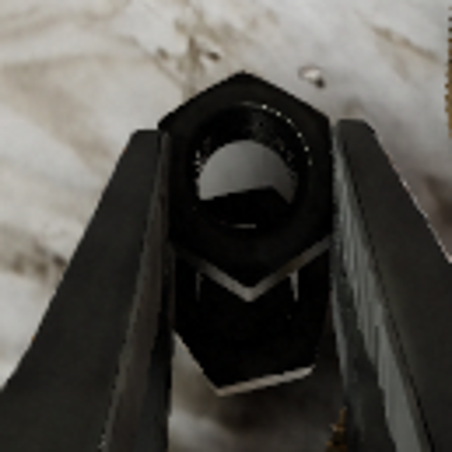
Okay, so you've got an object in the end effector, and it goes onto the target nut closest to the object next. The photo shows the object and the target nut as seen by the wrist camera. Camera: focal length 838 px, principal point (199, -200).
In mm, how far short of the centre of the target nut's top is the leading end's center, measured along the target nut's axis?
Hard to tell from nearly end-on: roughly 0 to 10 mm. A side view would help.
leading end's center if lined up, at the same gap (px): (245, 271)
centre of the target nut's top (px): (245, 280)

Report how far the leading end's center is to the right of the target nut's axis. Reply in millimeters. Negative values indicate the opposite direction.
0.3
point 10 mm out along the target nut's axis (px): (246, 263)
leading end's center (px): (246, 193)
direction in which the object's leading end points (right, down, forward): [0.05, 0.61, 0.79]
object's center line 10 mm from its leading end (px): (245, 173)

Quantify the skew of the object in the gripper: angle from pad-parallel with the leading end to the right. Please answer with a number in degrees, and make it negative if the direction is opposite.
0

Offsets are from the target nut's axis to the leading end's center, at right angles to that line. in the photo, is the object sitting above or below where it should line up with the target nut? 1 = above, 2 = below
1

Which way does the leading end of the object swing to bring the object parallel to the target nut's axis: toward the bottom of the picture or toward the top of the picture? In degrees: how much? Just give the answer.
down, 2°
